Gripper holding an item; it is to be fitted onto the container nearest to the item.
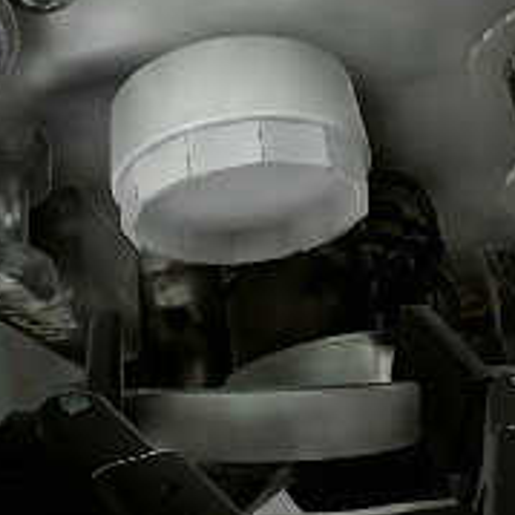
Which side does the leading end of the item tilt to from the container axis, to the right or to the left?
right
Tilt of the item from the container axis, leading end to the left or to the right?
right
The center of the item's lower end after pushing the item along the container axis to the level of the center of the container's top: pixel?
(247, 220)
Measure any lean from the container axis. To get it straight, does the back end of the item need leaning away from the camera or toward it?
Toward the camera
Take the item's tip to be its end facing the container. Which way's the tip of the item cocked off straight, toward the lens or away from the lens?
Toward
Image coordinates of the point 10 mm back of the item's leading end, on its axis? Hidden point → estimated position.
(268, 434)
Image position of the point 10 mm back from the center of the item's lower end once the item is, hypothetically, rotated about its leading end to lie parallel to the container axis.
(272, 434)
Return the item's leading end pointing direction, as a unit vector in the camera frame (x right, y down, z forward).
[-0.01, -0.97, 0.24]
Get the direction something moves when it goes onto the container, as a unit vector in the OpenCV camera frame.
[-0.07, -0.90, 0.44]
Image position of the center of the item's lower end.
(267, 387)
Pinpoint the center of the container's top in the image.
(248, 221)
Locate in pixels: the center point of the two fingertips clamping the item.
(259, 339)
